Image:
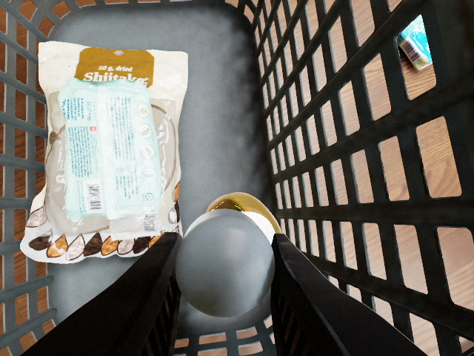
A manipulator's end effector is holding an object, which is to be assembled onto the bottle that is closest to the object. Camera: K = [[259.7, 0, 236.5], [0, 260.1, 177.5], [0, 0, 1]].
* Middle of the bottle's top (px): (248, 239)
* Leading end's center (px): (224, 250)
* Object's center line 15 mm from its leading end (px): (225, 261)
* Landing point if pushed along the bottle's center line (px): (223, 243)
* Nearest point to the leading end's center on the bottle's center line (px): (254, 245)
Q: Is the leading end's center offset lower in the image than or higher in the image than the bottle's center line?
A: Lower
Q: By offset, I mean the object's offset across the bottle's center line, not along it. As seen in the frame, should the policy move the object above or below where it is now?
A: Above
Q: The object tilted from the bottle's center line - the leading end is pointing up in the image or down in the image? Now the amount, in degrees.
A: 6° up
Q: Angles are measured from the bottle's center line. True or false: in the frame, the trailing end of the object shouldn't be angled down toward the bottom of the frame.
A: True
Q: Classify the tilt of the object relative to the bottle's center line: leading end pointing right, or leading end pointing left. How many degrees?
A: 1° left
